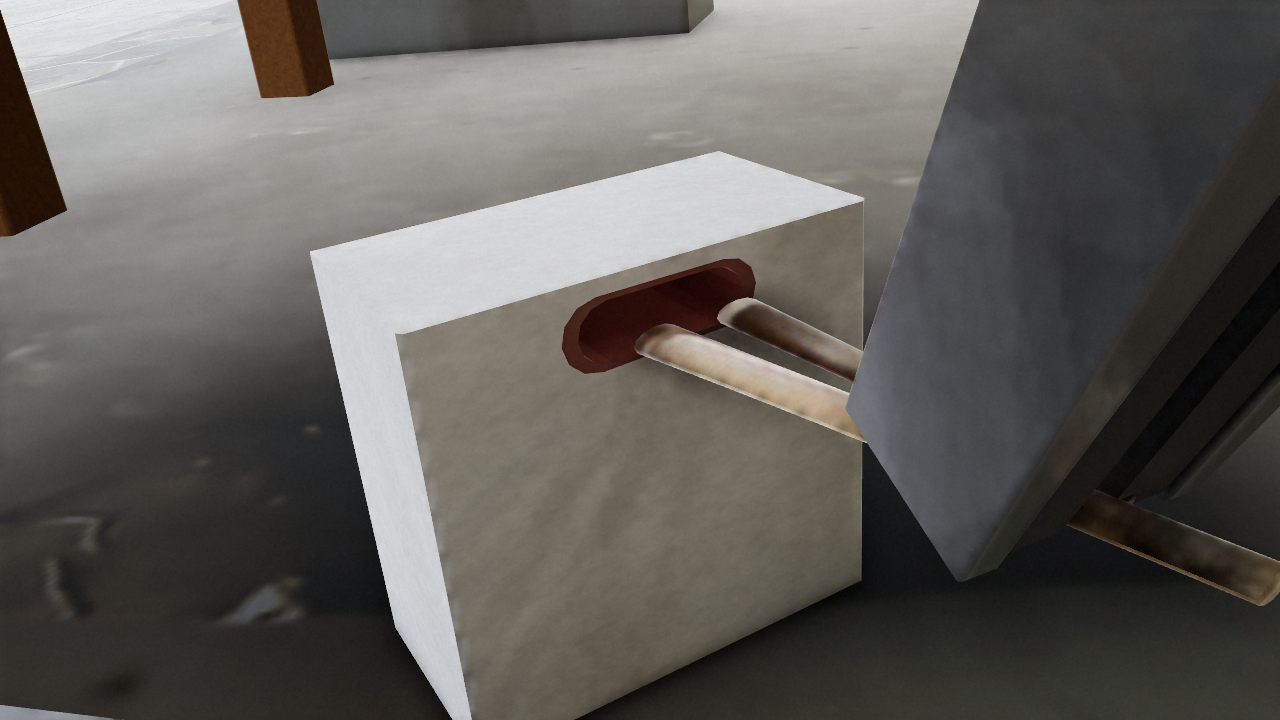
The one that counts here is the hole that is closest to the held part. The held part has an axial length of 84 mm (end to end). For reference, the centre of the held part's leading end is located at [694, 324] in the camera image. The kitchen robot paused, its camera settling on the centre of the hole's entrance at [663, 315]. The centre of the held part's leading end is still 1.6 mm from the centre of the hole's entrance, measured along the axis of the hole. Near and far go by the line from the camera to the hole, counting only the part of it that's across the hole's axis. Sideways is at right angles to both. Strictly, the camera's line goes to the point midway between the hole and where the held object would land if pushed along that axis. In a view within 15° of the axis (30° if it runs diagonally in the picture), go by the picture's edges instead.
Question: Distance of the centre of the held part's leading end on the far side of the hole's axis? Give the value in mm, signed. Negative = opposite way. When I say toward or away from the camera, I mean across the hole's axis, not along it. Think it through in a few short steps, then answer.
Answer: Leading end at [694, 324], hole at [663, 315]
Gap along the axis ≈ 1.6 mm
Pushed straight in, it lands at [688, 320]
Its miss has a component of 24.6 px to the far side
Scale that way ≈ 5.42 px/mm
Offset = 24.6 / 5.42 = 4.5 mm
Answer: 4.5

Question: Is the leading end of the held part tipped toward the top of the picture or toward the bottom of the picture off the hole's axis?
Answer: Down

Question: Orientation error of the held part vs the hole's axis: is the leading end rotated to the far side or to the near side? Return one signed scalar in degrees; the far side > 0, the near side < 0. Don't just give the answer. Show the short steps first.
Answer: If it were straight, the held part would be seen about 39° from end-on
It's seen about 41° from end-on
Its rear end leans 41 - 39 = 2° to the far side, so its leading end points to the near side
Answer: -2
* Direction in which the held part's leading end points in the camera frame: [-0.56, -0.28, 0.78]
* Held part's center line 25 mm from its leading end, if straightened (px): [802, 384]
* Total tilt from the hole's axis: 4°
